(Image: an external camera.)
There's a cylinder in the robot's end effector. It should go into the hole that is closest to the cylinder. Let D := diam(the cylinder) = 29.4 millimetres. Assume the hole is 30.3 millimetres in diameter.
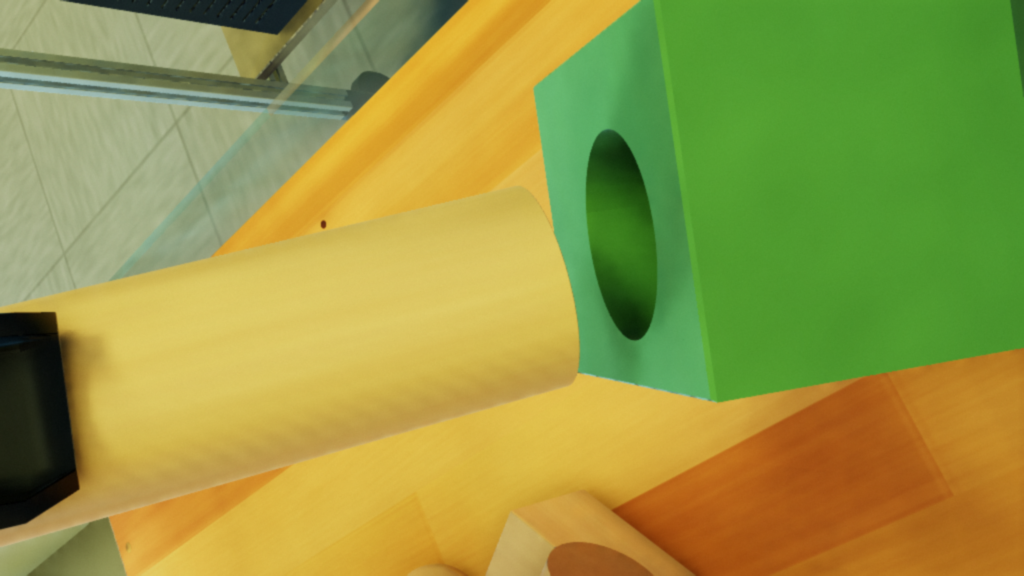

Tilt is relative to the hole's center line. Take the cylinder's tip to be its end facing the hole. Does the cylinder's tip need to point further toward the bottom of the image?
Yes
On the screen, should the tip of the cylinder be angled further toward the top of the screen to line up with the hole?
No
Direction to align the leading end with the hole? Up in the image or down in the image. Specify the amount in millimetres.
5.5 mm up
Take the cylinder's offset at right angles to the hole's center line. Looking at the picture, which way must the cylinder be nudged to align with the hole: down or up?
Up
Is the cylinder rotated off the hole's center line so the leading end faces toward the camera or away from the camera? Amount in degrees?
2° away
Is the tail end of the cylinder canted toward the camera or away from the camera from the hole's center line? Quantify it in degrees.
2° toward
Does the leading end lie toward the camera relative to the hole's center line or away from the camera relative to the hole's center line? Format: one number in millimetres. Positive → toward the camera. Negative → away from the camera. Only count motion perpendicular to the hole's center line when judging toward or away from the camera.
-2.3
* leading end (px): [540, 286]
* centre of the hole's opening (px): [618, 235]
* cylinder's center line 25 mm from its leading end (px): [370, 330]
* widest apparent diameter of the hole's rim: 213 px
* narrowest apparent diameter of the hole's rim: 66 px
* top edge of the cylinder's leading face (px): [515, 185]
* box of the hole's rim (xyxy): [585, 129, 657, 340]
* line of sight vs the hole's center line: 72°
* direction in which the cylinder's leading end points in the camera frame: [0.94, -0.24, 0.24]
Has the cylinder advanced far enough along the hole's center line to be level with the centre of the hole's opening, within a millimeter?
no
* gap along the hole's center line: 11.9 mm
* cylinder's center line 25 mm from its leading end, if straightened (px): [366, 312]
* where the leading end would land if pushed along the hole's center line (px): [619, 274]
